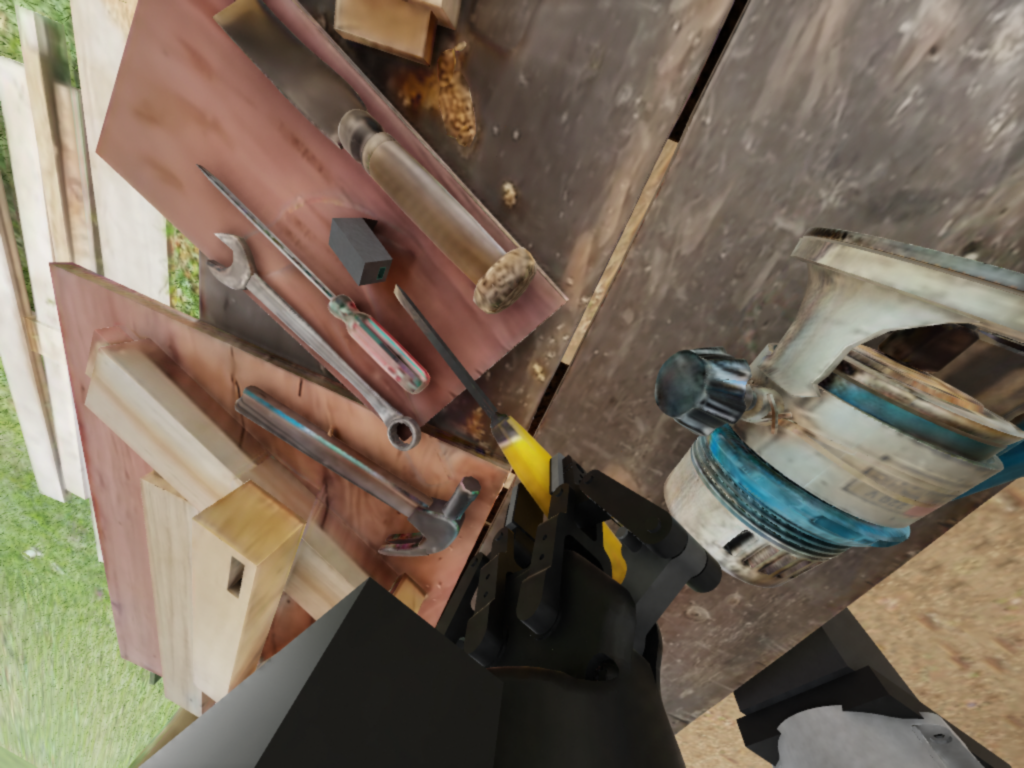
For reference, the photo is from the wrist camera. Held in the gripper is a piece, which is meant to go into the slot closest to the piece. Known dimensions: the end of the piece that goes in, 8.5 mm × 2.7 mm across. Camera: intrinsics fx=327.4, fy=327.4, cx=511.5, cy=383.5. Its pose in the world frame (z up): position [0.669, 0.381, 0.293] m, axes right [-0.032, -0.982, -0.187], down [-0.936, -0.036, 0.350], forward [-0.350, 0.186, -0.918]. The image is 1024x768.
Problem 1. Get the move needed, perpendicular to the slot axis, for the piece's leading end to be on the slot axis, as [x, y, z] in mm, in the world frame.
[-1.7, 1.6, -0.7]

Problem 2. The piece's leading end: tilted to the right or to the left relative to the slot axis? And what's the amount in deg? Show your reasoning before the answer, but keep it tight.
Leading end at x=395, y=288
50 mm back along its center line: x=439, y=344
If it were straight, that would be at x=437, y=345
The difference has a component of 2.2 px to the right
At about 1.53 px/mm, that's 2.2 / 1.53 = 1.4 mm
Its rear end leans asin(1.4 / 50) = 2° that way, so its leading end points to the left
Answer: left, 2°

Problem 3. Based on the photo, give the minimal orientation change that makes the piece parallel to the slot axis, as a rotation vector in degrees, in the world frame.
[-1, 0, -1]

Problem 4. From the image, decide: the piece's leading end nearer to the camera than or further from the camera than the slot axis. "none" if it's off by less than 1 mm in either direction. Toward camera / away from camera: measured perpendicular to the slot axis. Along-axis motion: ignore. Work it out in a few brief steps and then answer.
Leading end at x=395, y=288, slot at x=381, y=273
Gap along the axis ≈ 15.6 mm
Pushed straight in, it lands at x=382, y=270
Its miss has a component of 1.6 px nearer to the camera
Scale that way ≈ 0.9 px/mm
Offset = 1.6 / 0.9 = 1.8 mm
Answer: nearer
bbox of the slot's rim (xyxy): [377, 267, 385, 278]
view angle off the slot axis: 57°
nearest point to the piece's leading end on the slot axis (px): x=393, y=290
